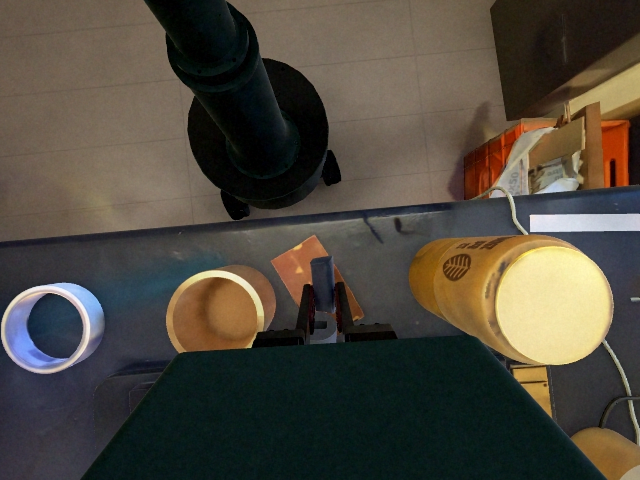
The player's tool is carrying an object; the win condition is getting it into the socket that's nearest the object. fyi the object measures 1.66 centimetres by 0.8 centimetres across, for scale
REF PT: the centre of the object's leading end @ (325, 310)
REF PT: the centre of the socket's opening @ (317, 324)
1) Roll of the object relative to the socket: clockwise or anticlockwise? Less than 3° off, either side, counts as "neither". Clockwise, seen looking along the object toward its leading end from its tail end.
clockwise
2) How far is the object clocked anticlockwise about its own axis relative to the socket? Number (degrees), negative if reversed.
-19
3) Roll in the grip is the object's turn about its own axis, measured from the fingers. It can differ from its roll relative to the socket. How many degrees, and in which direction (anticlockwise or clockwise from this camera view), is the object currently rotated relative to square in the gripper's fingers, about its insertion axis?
19°, clockwise
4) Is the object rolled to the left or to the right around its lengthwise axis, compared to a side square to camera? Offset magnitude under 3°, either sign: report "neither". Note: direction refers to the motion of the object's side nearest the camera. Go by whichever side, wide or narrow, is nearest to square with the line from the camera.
left
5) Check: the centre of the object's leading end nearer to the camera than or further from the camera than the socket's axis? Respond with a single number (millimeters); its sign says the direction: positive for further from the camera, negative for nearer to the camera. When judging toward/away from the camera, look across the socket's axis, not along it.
-4.7
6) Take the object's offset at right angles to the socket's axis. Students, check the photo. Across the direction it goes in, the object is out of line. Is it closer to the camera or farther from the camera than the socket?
Closer
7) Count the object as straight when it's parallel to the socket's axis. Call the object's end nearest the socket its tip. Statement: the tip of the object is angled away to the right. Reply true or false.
true
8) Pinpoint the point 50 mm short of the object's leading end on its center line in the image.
(320, 259)
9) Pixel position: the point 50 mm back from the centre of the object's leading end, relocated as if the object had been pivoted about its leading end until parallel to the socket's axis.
(326, 258)
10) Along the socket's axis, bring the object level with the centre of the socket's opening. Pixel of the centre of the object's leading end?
(325, 329)
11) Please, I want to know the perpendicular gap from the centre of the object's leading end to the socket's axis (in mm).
8.4 mm
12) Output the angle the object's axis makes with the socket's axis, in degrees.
5°
